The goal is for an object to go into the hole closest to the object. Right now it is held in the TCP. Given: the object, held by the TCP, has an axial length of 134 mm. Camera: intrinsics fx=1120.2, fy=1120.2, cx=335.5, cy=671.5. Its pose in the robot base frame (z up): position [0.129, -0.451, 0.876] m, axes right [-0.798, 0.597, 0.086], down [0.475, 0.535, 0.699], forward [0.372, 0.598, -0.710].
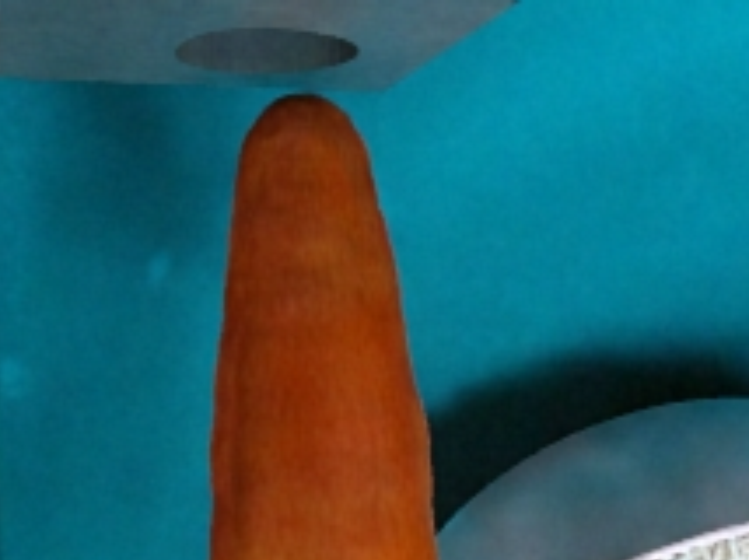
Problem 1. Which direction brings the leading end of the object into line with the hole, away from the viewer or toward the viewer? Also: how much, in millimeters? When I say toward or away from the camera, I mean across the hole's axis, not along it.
Toward, 5 mm

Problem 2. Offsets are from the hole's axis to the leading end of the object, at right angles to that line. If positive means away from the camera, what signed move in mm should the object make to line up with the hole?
-5 mm

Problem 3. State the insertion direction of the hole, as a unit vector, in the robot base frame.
[-0.53, -0.70, -0.48]

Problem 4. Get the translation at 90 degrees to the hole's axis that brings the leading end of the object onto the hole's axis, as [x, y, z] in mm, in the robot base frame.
[0.8, -3.4, 4.0]

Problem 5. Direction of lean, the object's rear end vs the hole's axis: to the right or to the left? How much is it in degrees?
0°

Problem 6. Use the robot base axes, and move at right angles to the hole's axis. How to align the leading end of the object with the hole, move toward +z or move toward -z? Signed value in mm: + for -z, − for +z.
-4

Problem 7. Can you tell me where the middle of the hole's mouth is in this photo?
[267, 52]

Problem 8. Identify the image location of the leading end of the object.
[302, 89]

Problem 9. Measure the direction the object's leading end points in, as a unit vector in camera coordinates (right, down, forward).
[-0.03, -0.96, -0.27]

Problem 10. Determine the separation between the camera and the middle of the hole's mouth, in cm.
9.5 cm

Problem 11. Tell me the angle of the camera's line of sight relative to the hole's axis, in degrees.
77°

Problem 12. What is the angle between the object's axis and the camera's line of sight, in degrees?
78°

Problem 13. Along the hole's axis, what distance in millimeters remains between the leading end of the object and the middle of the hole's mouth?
2 mm

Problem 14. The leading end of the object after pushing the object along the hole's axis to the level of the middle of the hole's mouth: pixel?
[301, 67]

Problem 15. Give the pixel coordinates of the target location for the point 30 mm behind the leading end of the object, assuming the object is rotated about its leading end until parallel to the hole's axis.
[315, 475]
